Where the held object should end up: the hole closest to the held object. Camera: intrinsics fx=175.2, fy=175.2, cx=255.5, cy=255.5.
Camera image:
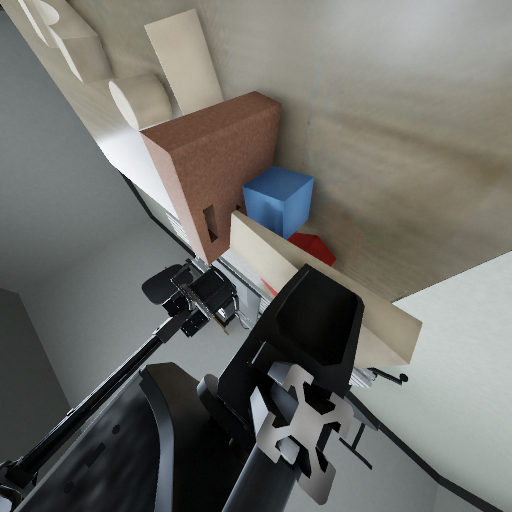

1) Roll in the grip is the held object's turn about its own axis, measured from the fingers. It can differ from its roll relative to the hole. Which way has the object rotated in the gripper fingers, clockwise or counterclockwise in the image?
Clockwise

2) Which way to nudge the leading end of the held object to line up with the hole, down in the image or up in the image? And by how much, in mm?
down, 5.3 mm

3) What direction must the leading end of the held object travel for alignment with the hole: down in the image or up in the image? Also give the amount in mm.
down, 5.3 mm

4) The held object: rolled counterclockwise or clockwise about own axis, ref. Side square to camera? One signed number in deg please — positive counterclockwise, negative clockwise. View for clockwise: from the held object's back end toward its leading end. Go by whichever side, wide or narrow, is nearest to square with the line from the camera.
-34.6

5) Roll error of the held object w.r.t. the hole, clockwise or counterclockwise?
clockwise

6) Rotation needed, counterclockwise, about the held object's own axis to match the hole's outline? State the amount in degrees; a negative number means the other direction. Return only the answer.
+6.9
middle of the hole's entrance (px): [211, 225]
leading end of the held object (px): [232, 230]
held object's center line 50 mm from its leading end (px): [305, 286]
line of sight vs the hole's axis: 56.8°
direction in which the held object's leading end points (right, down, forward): [-0.76, -0.60, 0.27]
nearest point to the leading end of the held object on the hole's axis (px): [225, 236]
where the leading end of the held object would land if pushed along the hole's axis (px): [218, 219]
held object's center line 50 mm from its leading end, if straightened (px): [304, 287]
